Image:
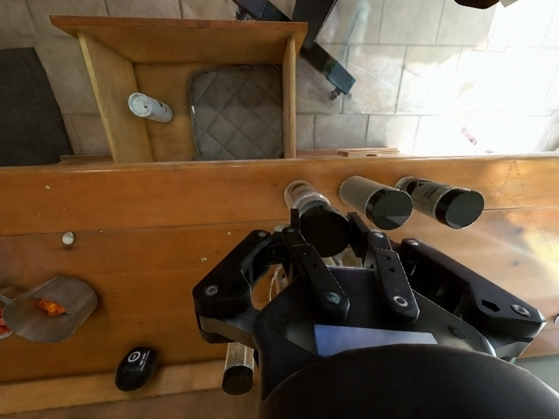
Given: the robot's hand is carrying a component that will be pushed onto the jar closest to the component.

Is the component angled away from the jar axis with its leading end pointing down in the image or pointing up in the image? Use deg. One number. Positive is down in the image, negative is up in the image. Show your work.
Leading end at (321, 228)
10 mm back along its center line: (323, 234)
If it were straight, that would be at (325, 233)
The difference has a component of 0.8 px down in the image
At about 1.1 px/mm, that's 0.8 / 1.1 = 0.7 mm
Its rear end leans asin(0.7 / 10) = 4° that way, so its leading end points up in the image
So: -4
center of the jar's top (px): (315, 217)
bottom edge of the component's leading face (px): (319, 249)
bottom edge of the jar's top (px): (314, 235)
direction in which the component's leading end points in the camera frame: [0.05, -0.40, 0.91]
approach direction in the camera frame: [-0.09, -0.34, 0.94]
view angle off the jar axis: 28°
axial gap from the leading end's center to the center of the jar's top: 27.5 mm
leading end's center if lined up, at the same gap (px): (324, 230)
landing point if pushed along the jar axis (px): (313, 216)
